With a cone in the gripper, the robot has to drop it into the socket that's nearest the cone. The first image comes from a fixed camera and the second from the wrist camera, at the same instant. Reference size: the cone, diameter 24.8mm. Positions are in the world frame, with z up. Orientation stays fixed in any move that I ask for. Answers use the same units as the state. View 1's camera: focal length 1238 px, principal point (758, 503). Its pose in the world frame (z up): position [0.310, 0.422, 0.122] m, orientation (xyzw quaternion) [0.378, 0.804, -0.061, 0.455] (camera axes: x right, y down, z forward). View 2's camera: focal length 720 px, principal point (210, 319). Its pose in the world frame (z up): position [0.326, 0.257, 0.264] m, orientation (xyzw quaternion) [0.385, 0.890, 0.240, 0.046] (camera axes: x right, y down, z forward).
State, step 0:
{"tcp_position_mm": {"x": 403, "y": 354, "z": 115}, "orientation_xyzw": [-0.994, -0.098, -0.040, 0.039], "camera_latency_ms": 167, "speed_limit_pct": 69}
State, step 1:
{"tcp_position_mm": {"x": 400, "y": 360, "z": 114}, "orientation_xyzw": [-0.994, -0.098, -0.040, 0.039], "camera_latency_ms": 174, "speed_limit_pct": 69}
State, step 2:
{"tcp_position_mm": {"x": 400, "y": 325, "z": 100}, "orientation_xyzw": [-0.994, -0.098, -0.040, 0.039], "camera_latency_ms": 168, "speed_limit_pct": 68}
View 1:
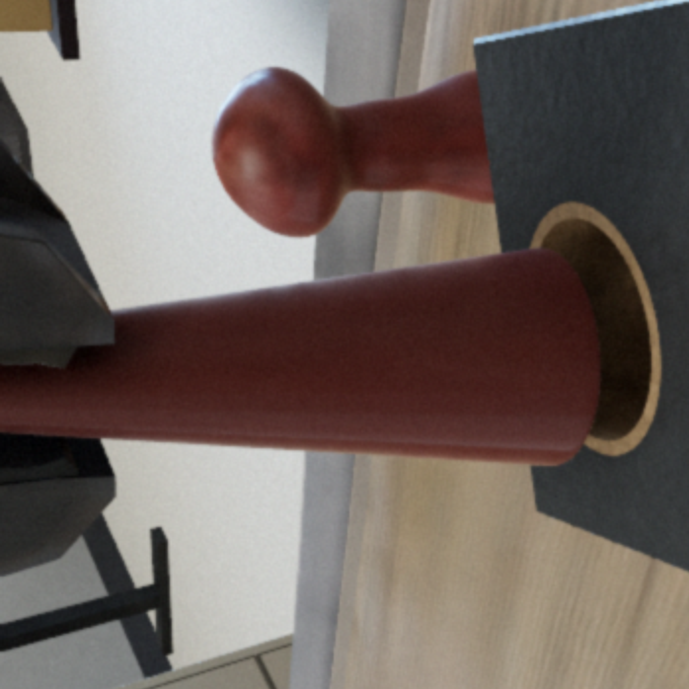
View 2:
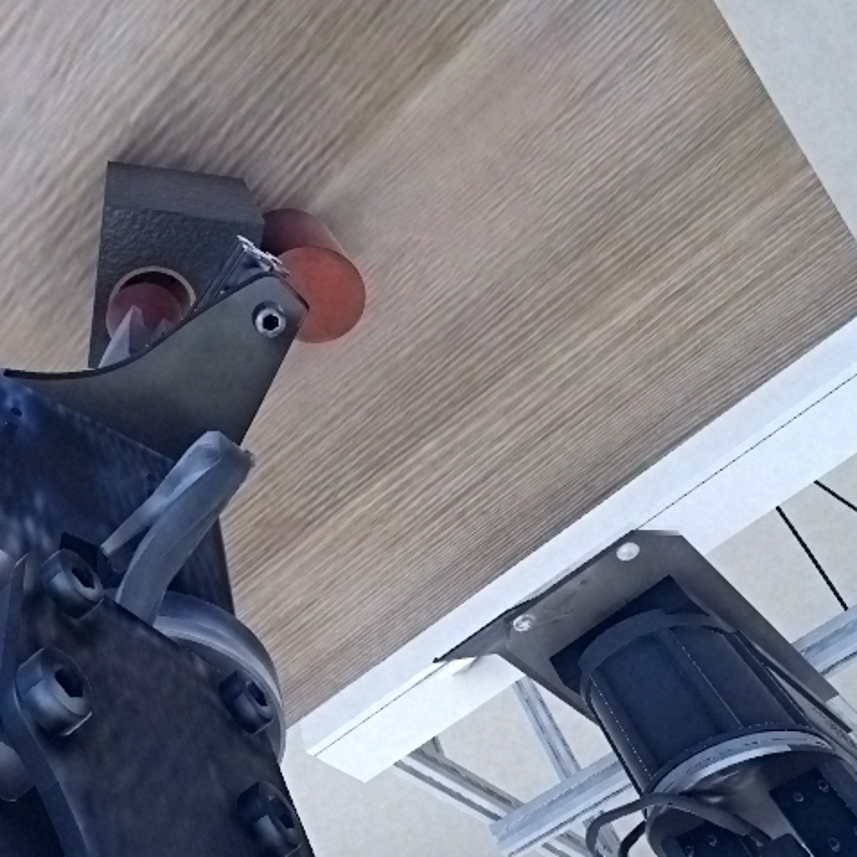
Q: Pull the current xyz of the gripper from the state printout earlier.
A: {"x": 400, "y": 325, "z": 100}
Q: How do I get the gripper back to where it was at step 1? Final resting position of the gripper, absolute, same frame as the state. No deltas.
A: {"x": 400, "y": 360, "z": 114}
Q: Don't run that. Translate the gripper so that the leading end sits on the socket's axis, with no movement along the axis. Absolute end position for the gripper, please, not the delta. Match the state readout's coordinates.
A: {"x": 396, "y": 326, "z": 100}
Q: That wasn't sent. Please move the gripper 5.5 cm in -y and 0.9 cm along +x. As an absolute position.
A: {"x": 409, "y": 270, "z": 100}
